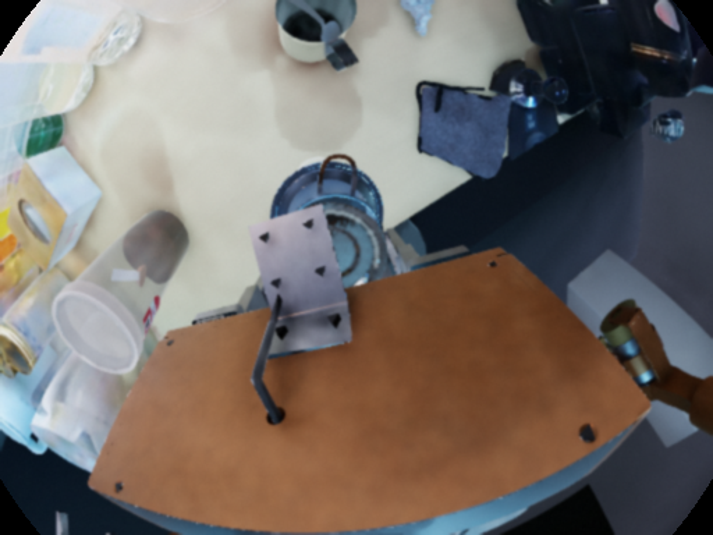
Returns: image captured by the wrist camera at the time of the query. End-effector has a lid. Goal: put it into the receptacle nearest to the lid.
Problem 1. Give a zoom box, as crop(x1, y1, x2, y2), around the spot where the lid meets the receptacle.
crop(240, 140, 410, 310)
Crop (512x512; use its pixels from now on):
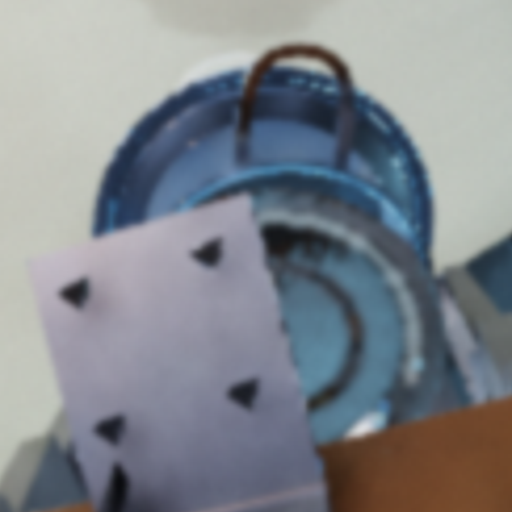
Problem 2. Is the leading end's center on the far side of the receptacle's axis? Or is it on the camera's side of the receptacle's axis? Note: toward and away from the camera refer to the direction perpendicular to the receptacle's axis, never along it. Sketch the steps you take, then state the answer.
Leading end at [275, 339], receptacle at [285, 308]
Gap along the axis ≈ 7.8 mm
Pushed straight in, it lands at [272, 323]
Its miss has a component of 11.7 px away from the camera
Scale that way ≈ 3.85 px/mm
Offset = 11.7 / 3.85 = 3.0 mm
Answer: Far side
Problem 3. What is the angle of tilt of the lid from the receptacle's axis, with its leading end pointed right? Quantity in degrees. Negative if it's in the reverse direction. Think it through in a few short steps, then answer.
Leading end at [275, 339]
10 mm back along its center line: [275, 360]
If it were straight, that would be at [280, 362]
The difference has a component of 4.9 px left
At about 4.75 px/mm, that's 4.9 / 4.75 = 1.0 mm
Its back end leans asin(1.0 / 10) = 6° that way, so its leading end points right
Answer: 6
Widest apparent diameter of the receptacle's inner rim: 283 px
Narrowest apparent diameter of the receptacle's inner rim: 249 px
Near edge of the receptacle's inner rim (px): [254, 176]
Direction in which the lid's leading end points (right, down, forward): [-0.07, -0.49, 0.87]
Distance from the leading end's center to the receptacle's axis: 4.8 mm
